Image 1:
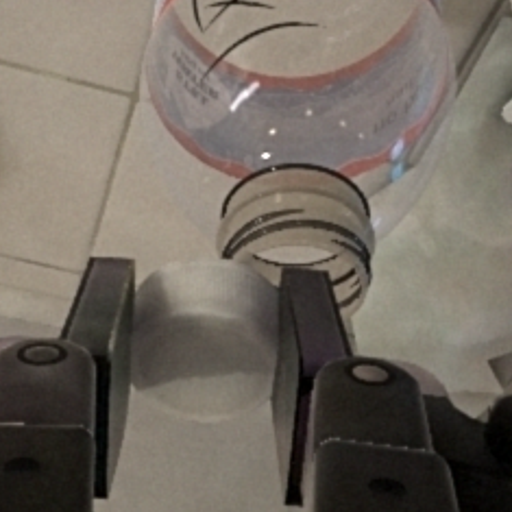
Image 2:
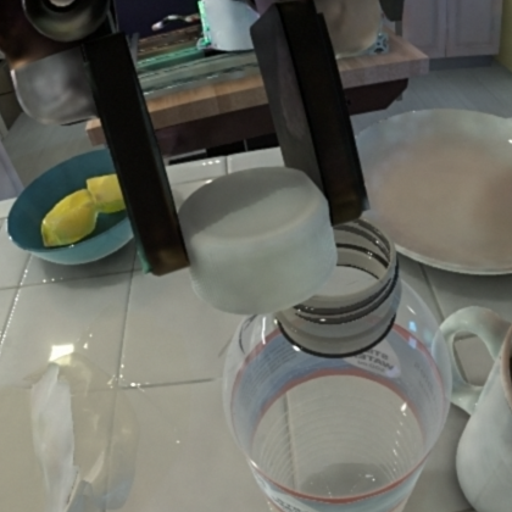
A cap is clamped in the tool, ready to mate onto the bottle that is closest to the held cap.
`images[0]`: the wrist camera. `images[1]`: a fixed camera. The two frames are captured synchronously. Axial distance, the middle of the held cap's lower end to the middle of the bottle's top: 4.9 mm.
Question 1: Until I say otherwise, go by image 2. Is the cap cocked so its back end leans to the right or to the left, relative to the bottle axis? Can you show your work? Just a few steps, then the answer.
Leading end at x=263, y=263
10 mm back along its center line: x=252, y=215
If it were straight, that would be at x=254, y=220
The difference has a component of 2.3 px to the left
At about 6.17 px/mm, that's 2.3 / 6.17 = 0.4 mm
Its back end leans asin(0.4 / 10) = 2° that way, so its leading end points to the right
So: Left
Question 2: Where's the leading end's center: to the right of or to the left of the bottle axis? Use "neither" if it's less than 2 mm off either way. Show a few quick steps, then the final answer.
Leading end at x=263, y=263, bottle at x=333, y=250
Gap along the axis ≈ 4.9 mm
Pushed straight on, it lands at x=266, y=282
Its miss has a component of 69.9 px to the left
Scale that way ≈ 5.38 px/mm
Offset = 69.9 / 5.38 = 13.0 mm
So: Left
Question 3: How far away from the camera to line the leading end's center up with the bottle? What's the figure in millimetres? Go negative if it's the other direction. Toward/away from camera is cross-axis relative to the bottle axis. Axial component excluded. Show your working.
Image 2: leading end at x=263, y=263, bottle at x=333, y=250
Image 1: leading end at x=208, y=315, bottle at x=295, y=291
Let g be the gap along the axis, d the offset away from image 2's camera, and s the offset to the right in image 2
s ≈ -13.0 mm
In image 2 it looks -1.6 mm out along the axis: 0.71 g + 0.7 d + 0.07 s = -1.6
In image 1 it looks 4.1 mm out along the axis: 0.76 g - 0.6 d + 0.25 s = 4.1
Solving: g = 4.9 mm, d = -6.0 mm
So: 6.0
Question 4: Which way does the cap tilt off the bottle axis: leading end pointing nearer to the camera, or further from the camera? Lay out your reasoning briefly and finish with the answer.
Leading end at x=263, y=263
10 mm back along its center line: x=252, y=215
If it were straight, that would be at x=254, y=220
The difference has a component of 5.2 px further from the camera
At about 3.98 px/mm, that's 5.2 / 3.98 = 1.3 mm
Its back end leans asin(1.3 / 10) = 7° that way, so its leading end points nearer to the camera
So: Nearer
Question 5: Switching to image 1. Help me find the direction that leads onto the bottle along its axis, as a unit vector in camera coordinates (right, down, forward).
[0.08, -0.74, 0.66]
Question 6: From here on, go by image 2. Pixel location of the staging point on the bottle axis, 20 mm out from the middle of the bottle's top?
x=328, y=163
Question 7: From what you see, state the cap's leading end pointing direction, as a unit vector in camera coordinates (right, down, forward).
[0.19, 0.81, 0.56]
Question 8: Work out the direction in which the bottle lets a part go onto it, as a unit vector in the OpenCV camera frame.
[0.16, 0.73, 0.66]
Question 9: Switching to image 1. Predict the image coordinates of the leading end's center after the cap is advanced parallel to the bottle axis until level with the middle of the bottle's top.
x=209, y=293
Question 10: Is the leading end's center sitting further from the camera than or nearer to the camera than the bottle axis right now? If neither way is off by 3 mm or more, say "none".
none
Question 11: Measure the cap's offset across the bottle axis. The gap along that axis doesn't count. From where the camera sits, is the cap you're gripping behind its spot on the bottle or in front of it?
Behind
